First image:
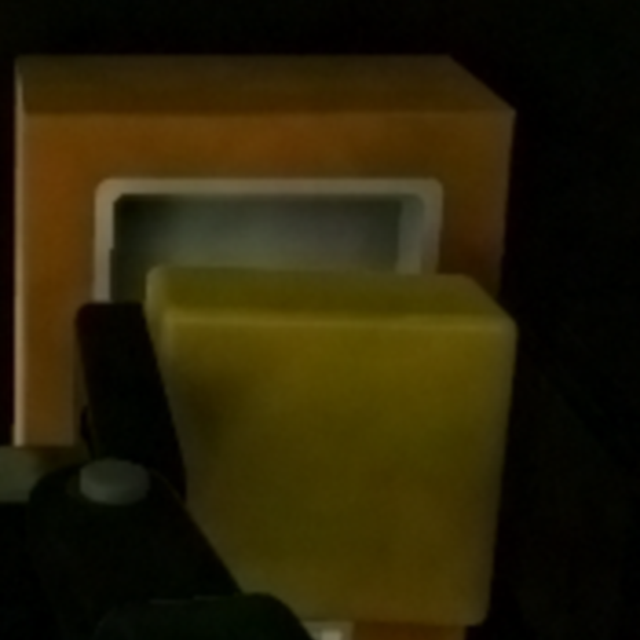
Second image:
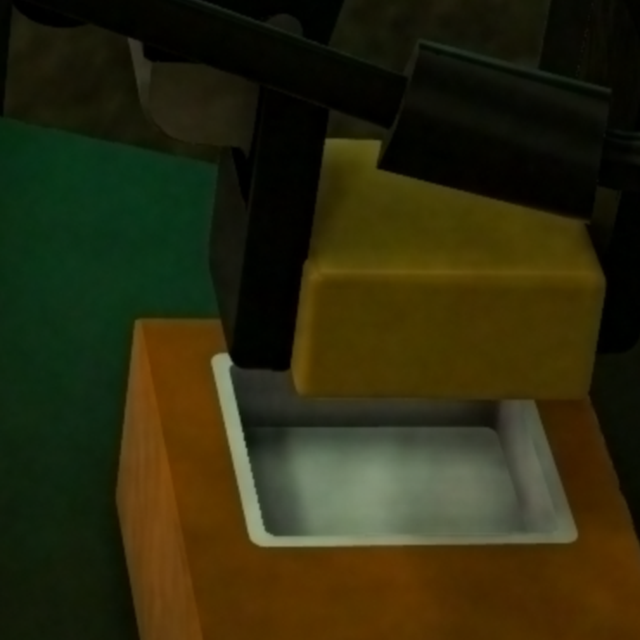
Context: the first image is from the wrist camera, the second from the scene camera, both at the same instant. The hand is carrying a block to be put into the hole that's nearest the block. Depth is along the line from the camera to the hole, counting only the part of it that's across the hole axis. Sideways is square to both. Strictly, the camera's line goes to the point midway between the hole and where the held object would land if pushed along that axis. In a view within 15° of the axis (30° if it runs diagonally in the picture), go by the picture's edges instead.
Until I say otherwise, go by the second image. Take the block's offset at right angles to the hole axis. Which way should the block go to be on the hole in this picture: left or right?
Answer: left
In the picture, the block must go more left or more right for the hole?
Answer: More left
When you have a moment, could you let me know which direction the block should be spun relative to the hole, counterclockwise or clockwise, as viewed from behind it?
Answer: Counterclockwise
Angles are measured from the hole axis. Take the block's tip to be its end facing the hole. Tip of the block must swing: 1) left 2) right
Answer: 1
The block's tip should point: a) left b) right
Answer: a
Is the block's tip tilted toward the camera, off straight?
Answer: Yes.
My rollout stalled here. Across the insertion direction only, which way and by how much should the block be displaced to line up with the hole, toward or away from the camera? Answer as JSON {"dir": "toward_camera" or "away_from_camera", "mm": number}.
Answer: {"dir": "away_from_camera", "mm": 1.3}
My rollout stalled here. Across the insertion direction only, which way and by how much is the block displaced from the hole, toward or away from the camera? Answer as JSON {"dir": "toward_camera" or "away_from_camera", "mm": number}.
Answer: {"dir": "toward_camera", "mm": 1.3}
